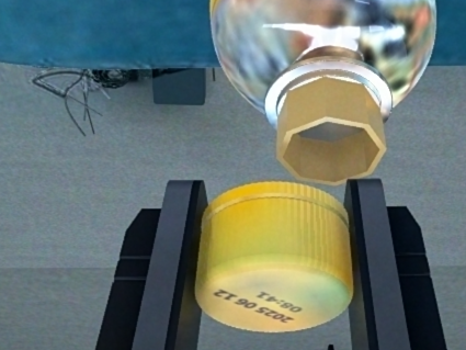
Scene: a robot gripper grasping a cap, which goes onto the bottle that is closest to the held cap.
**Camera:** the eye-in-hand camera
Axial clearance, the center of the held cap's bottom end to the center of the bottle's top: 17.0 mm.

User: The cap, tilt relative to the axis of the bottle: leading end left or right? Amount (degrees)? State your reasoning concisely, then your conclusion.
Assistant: Leading end at (275, 224)
10 mm back along its center line: (275, 268)
If it were straight, that would be at (274, 268)
The difference has a component of 0.6 px right
At about 5.07 px/mm, that's 0.6 / 5.07 = 0.1 mm
Its rear end leans asin(0.1 / 10) = 1° that way, so its leading end points left
=> 1° left
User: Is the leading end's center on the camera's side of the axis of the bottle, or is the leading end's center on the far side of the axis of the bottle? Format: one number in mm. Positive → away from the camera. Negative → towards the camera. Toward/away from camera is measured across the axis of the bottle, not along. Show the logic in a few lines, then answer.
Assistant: Leading end at (275, 224), bottle at (331, 153)
Gap along the axis ≈ 17.0 mm
Pushed straight on, it lands at (278, 159)
Its miss has a component of 5.2 px away from the camera
Scale that way ≈ 2.68 px/mm
Offset = 5.2 / 2.68 = 1.9 mm
=> 1.9
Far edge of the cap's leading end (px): (278, 260)
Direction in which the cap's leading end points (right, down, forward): [-0.03, -0.69, 0.72]
